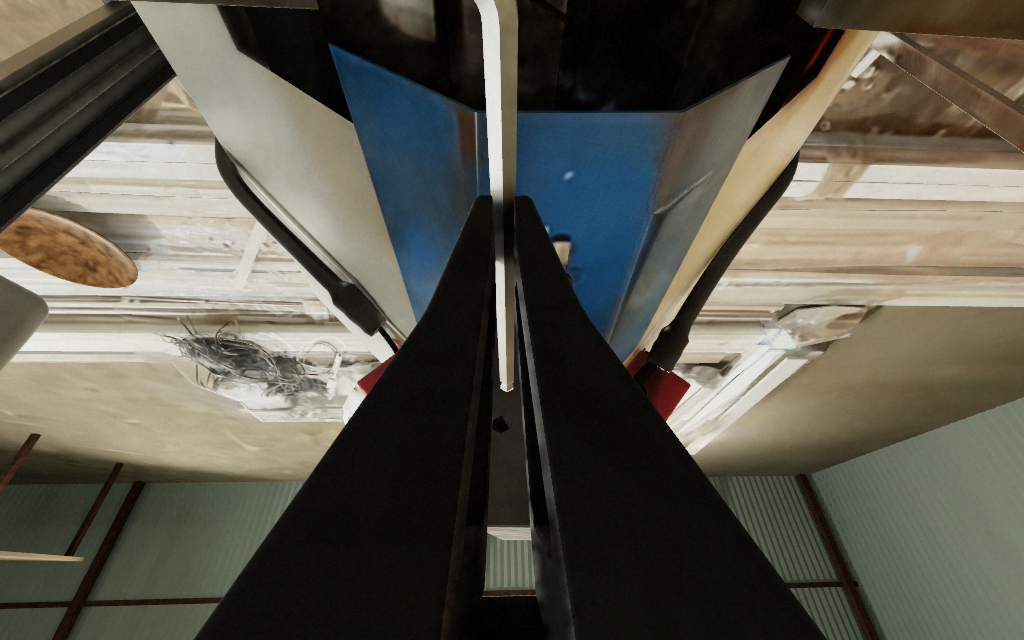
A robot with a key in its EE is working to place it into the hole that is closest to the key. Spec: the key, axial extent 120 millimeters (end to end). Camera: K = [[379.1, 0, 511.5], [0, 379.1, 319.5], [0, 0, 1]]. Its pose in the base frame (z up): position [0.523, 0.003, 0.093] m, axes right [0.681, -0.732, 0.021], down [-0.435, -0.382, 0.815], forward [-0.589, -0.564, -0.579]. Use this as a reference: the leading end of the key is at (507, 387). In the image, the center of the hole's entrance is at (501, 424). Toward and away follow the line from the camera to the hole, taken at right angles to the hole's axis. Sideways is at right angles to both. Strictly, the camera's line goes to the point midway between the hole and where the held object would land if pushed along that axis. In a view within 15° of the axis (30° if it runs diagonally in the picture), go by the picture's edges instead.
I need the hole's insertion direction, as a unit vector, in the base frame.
[-0.59, -0.81, 0.00]

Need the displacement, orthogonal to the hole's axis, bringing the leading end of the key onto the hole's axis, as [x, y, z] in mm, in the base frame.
[-4.2, 3.1, 9.2]

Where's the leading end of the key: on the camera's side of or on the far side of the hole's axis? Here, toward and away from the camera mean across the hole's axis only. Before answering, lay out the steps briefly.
Leading end at (507, 387), hole at (501, 424)
Gap along the axis ≈ 13.1 mm
Pushed straight in, it lands at (513, 401)
Its miss has a component of 14.3 px away from the camera
Scale that way ≈ 2.36 px/mm
Offset = 14.3 / 2.36 = 6.1 mm
Answer: Far side

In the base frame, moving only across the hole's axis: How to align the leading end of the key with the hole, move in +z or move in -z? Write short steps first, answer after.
Move right ≈ -8.6 mm, along [0.73, -0.53, -0.43]
Move away from the camera ≈ -6.1 mm, along [-0.35, 0.26, -0.90]
z: -8.6 × -0.43 + -6.1 × -0.9 = 9.2 mm
Answer: +z

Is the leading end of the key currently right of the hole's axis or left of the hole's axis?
Right

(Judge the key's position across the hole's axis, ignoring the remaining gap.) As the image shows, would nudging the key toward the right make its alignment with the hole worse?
Yes

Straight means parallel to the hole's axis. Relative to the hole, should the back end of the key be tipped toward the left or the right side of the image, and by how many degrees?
Toward the left side, 10 degrees

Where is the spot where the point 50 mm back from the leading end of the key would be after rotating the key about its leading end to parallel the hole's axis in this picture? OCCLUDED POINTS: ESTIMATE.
(470, 308)

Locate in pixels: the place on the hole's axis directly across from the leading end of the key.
(493, 412)
